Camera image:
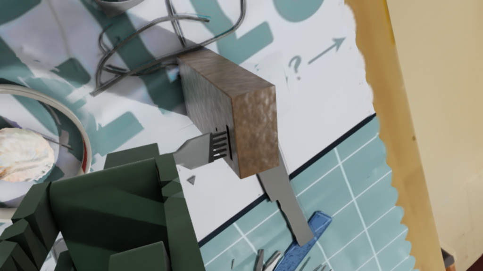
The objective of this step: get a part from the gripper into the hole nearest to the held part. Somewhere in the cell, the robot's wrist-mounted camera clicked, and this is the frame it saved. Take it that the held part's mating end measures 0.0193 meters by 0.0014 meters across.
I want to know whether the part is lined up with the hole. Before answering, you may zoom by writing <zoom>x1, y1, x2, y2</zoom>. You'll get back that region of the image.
<zoom>160, 100, 260, 200</zoom>
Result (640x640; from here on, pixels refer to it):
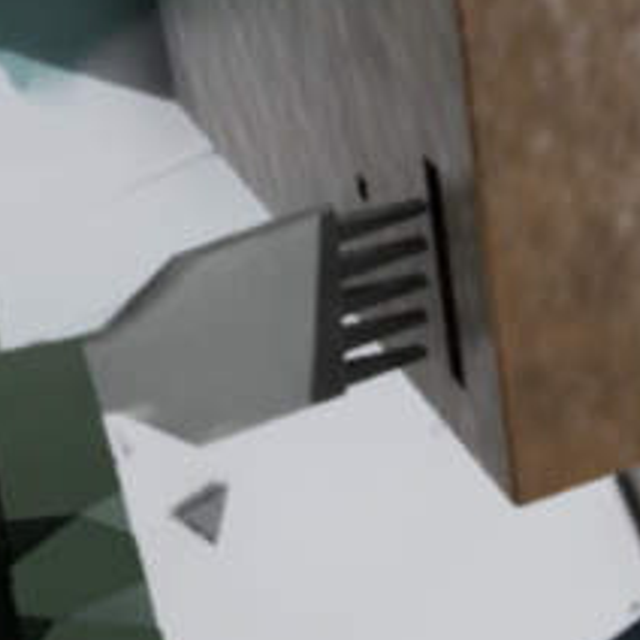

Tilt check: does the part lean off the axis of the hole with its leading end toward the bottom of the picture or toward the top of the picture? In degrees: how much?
0 degrees

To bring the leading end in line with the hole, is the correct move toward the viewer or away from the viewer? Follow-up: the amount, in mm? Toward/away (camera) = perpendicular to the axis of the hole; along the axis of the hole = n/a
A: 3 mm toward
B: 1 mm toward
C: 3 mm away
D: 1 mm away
A

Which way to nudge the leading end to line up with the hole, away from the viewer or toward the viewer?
Toward

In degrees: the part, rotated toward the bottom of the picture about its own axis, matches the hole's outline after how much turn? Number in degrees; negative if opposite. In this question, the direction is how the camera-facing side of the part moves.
-8

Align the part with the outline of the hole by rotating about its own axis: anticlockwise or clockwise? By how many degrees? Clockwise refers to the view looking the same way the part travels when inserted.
Anticlockwise, 8 degrees

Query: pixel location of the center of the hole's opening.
(445, 276)

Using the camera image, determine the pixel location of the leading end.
(428, 277)

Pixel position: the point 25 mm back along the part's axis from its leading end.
(138, 365)

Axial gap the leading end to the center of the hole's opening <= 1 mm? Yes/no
Yes

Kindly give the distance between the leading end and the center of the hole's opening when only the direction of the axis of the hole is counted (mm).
0 mm

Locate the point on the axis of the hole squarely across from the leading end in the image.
(440, 277)

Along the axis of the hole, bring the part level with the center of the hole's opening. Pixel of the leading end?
(433, 275)
